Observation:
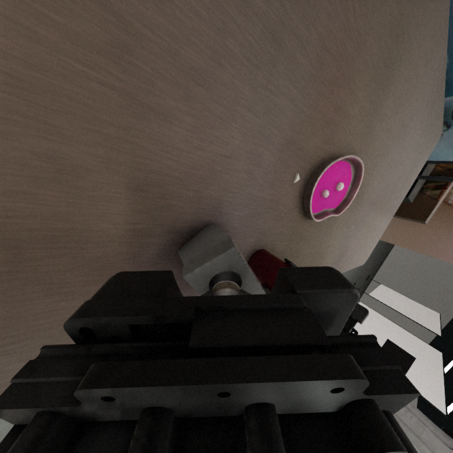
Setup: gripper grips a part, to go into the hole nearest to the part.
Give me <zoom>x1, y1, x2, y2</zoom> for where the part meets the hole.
<zoom>180, 250, 280, 350</zoom>
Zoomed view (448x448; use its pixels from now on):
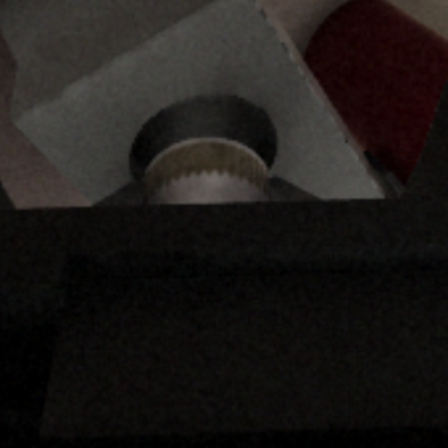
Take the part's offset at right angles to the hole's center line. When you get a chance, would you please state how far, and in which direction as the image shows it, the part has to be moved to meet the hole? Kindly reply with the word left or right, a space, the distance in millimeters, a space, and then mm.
right 1.1 mm
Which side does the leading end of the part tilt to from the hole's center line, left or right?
Right
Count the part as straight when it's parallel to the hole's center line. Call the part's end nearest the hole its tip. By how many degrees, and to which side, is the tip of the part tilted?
8° to the right
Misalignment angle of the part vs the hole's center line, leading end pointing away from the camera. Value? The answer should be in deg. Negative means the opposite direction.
2
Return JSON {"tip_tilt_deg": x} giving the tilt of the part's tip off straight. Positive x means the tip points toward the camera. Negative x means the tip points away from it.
{"tip_tilt_deg": -2}
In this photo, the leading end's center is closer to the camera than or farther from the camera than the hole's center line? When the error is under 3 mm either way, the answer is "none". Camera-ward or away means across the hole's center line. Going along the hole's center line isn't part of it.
Farther
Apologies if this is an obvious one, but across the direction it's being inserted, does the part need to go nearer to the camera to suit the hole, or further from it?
nearer
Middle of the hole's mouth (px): (204, 154)
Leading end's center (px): (206, 186)
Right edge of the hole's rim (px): (277, 136)
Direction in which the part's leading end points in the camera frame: [-0.03, -0.39, 0.92]
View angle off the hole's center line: 46 deg
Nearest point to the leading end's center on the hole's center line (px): (207, 168)
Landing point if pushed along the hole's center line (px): (203, 172)
